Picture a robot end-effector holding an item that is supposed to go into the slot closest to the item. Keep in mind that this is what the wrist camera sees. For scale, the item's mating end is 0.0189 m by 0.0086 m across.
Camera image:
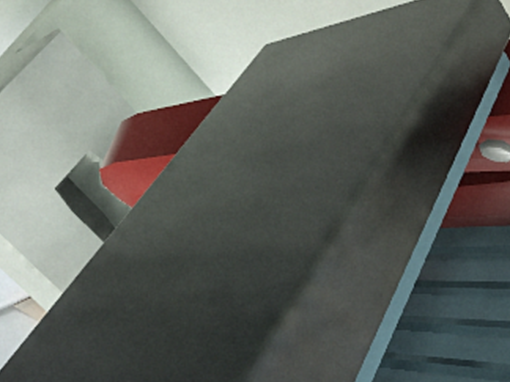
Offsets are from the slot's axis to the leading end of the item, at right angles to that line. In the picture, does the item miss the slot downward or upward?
It misses upward in the picture.
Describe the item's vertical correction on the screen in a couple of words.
Move it down
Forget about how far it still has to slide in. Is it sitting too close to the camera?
Yes
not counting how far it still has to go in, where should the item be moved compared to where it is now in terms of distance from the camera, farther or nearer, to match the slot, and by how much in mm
farther, 1.9 mm
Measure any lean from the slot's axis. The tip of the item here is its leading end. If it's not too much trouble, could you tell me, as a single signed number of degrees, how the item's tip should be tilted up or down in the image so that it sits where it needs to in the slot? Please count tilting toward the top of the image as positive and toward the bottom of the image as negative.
+2°
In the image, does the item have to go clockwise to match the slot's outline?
Yes.
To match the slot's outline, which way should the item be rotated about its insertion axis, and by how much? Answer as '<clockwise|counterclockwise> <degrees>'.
clockwise 14
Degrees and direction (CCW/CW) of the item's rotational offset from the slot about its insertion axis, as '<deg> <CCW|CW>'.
14 CCW
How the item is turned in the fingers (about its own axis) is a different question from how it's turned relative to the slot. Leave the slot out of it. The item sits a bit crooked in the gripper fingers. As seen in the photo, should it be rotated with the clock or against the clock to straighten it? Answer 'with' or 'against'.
with
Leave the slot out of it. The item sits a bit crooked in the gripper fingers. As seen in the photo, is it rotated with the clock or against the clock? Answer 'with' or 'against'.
against
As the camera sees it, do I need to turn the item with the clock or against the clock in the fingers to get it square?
with
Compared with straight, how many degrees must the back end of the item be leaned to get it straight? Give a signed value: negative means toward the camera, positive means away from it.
-11°
